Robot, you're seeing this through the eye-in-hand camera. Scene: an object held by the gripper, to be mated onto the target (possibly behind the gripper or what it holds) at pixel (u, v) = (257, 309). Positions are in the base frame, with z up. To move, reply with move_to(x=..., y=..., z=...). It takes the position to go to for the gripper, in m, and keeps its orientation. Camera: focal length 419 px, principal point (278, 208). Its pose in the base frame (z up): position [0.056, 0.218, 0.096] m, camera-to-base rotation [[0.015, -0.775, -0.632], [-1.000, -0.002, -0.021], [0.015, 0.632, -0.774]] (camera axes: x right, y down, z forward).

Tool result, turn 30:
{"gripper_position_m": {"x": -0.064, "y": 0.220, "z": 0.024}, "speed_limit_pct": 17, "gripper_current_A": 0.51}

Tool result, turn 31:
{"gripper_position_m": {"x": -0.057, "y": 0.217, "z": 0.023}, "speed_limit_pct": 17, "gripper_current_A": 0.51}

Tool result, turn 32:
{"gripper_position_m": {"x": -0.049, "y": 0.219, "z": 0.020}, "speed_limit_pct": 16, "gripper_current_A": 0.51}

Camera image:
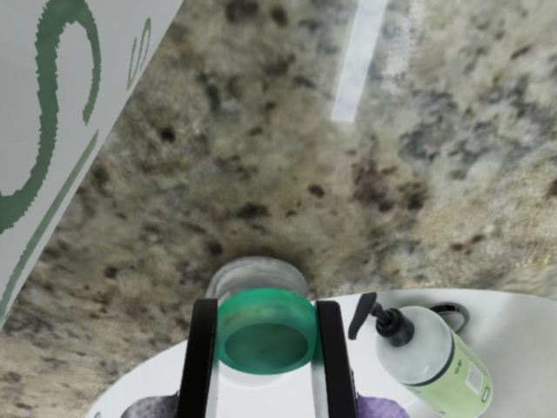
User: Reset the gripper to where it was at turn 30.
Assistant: move_to(x=-0.064, y=0.220, z=0.024)
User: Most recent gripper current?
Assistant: 0.51 A
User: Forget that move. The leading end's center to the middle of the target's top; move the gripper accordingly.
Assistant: move_to(x=-0.051, y=0.222, z=0.015)
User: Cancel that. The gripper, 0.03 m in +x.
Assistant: move_to(x=-0.019, y=0.219, z=0.020)
